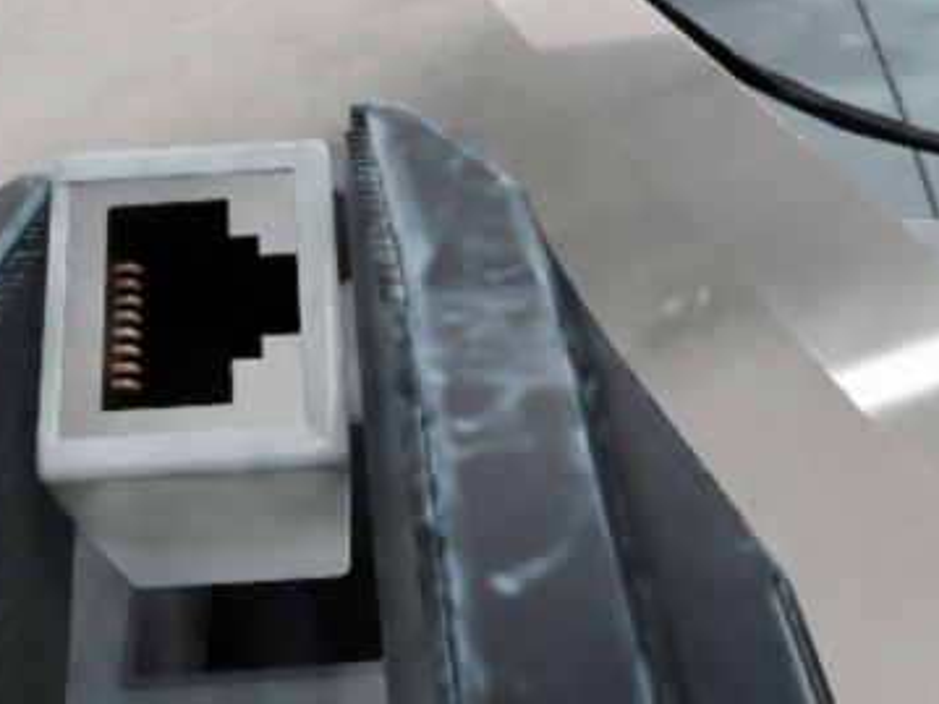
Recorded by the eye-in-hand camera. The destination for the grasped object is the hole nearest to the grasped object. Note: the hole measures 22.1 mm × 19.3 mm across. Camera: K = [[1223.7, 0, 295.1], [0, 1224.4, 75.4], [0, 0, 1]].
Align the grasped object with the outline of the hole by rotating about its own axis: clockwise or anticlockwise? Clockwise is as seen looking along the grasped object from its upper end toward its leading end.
clockwise

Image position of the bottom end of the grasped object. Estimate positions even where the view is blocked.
(238, 454)

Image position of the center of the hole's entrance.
(265, 539)

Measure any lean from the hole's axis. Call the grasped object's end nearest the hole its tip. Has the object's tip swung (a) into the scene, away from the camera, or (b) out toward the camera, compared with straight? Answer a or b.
a

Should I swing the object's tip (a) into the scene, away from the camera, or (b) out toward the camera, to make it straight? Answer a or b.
b

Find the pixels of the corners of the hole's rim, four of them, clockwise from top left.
(165, 440), (379, 421), (387, 660), (130, 677)

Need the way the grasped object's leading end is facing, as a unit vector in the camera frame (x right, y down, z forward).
[0.04, 0.52, 0.86]

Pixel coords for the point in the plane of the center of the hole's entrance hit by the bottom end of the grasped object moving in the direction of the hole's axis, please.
(254, 511)

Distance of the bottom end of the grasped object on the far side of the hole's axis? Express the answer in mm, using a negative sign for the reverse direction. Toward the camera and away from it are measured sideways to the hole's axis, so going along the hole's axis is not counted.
3.0

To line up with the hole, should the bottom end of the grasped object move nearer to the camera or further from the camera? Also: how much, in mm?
nearer, 3.0 mm

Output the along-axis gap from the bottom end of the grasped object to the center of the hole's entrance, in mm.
7.2 mm

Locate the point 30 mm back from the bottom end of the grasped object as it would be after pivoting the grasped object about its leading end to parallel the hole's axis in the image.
(151, 158)

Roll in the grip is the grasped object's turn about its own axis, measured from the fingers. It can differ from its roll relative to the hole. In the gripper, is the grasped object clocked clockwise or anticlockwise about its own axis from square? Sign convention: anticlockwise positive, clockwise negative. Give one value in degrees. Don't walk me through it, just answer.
0

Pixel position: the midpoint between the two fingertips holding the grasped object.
(211, 172)

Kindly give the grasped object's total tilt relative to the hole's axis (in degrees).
27°
